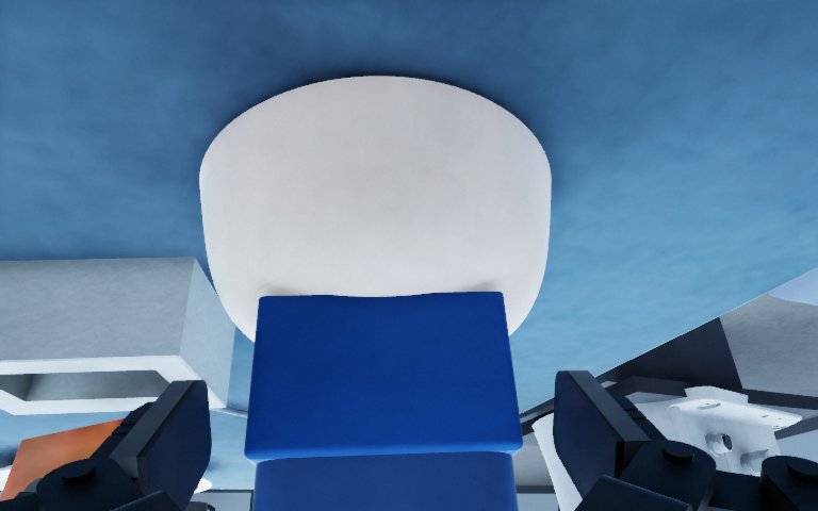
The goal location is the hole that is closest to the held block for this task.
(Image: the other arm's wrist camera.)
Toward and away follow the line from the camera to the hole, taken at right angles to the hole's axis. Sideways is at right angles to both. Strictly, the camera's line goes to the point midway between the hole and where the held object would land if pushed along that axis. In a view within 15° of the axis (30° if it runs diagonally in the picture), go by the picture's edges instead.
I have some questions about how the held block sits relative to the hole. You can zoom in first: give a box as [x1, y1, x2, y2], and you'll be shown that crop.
[0, 131, 380, 511]
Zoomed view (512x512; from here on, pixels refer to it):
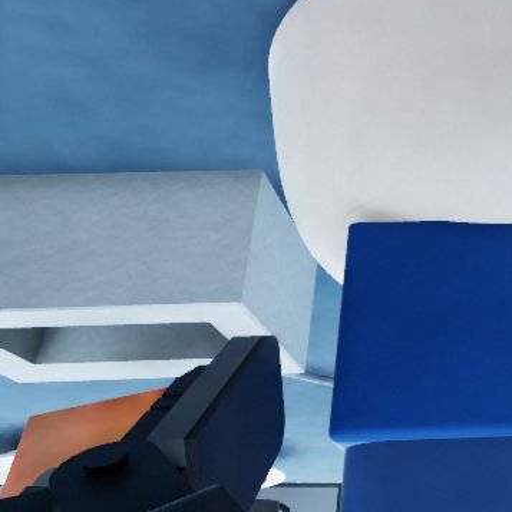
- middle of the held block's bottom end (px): (156, 417)
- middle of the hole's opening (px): (116, 344)
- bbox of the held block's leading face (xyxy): [27, 375, 277, 454]
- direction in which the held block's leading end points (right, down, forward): [-0.09, -0.74, 0.66]
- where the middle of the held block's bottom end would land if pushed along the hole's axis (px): (169, 352)
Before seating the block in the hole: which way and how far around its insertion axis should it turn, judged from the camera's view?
clockwise 15°
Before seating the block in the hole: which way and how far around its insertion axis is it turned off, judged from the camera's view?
counterclockwise 15°
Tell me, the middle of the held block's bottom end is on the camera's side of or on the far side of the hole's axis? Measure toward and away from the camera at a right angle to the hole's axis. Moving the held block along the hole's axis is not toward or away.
far side
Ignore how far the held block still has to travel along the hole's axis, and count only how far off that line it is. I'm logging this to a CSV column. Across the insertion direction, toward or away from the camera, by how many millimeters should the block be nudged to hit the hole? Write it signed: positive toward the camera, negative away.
4.4
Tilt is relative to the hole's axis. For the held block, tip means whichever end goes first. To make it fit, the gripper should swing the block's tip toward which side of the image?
Left
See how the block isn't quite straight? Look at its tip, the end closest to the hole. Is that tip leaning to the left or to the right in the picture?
Right
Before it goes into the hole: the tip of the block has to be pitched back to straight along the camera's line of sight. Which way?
Toward the lens
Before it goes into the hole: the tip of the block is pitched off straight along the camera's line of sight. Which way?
Away from the lens
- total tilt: 13°
